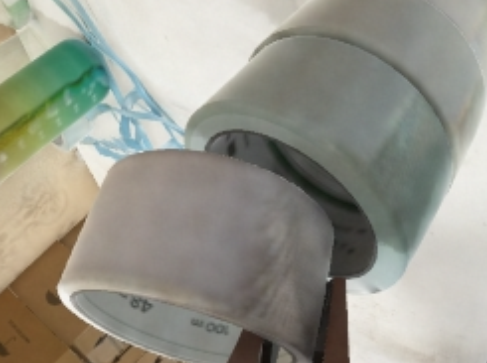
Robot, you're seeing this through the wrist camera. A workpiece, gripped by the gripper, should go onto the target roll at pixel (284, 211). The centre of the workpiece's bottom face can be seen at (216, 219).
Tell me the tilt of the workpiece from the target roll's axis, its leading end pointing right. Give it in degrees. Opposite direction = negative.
-23

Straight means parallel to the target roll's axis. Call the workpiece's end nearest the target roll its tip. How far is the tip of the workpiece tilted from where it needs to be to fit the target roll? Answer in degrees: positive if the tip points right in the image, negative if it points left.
-23°

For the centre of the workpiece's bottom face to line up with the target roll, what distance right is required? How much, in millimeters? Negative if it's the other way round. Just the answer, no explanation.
18.1

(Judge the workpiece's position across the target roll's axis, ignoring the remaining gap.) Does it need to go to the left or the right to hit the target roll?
right
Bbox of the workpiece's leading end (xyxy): [105, 146, 333, 270]
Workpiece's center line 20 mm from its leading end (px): (202, 266)
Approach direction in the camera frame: [0.61, -0.60, 0.52]
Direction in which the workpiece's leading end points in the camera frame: [0.24, -0.75, 0.62]
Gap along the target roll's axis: 19.8 mm
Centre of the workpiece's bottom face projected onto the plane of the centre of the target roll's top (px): (246, 185)
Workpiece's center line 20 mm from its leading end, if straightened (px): (182, 257)
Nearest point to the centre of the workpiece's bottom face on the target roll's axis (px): (254, 248)
